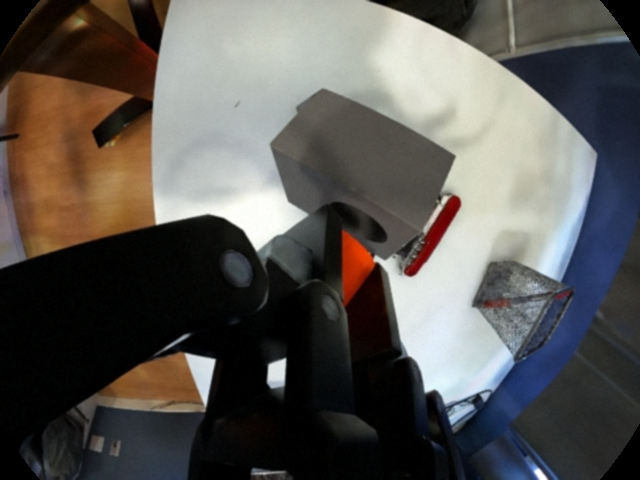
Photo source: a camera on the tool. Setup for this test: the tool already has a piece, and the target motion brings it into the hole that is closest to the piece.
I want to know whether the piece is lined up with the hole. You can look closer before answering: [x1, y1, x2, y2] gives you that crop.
[260, 120, 430, 290]
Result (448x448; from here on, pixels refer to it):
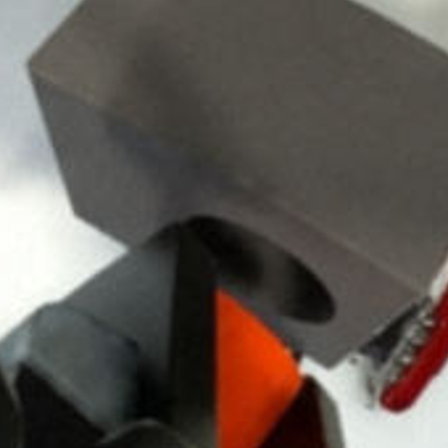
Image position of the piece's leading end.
(221, 329)
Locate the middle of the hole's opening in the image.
(257, 272)
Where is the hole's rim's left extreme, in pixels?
(183, 225)
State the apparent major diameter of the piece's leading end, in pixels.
195 px
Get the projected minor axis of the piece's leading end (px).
55 px
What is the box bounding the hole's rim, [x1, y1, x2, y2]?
[182, 215, 336, 323]
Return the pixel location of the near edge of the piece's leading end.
(239, 303)
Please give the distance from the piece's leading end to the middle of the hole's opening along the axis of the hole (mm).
13 mm
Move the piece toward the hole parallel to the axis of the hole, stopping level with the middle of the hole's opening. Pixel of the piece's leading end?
(270, 253)
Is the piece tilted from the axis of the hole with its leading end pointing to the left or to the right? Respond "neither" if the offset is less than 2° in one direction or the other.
Right
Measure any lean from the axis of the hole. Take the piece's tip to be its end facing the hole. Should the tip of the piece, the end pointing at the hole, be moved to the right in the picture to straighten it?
No
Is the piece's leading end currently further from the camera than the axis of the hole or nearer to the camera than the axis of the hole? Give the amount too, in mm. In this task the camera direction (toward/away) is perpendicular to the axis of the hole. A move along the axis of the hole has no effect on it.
Nearer, 10 mm
